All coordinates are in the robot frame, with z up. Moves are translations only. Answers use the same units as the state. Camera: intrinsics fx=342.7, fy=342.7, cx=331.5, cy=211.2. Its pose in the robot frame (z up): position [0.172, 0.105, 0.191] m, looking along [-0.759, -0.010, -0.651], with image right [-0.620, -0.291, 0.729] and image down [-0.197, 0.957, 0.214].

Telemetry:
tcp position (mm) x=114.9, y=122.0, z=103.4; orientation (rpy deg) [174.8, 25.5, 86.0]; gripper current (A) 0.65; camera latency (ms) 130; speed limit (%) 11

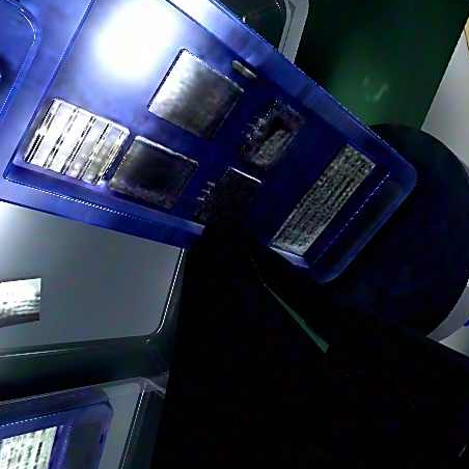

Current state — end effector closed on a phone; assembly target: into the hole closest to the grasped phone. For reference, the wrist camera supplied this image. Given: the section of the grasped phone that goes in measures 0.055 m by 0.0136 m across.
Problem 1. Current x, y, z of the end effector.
x=114.9, y=122.0, z=103.4
